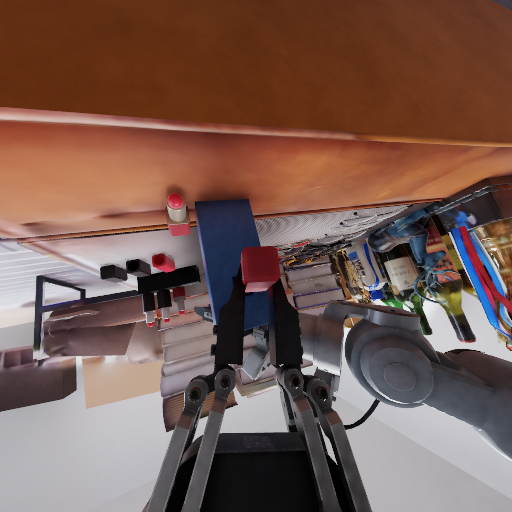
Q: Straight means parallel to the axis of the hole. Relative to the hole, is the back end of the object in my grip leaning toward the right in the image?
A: No

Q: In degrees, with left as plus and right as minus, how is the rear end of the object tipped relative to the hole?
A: +11°

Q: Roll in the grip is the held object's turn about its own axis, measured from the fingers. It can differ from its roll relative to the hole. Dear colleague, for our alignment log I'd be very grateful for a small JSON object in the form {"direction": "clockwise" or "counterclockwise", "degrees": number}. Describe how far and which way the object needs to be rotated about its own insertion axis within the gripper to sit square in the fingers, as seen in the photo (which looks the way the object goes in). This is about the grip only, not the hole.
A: {"direction": "clockwise", "degrees": 7}

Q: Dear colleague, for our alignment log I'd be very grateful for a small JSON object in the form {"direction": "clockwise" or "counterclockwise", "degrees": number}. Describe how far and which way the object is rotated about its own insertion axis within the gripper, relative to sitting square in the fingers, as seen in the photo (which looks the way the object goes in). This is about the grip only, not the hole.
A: {"direction": "counterclockwise", "degrees": 7}

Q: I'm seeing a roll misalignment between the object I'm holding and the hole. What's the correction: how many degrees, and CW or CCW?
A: 9° CCW
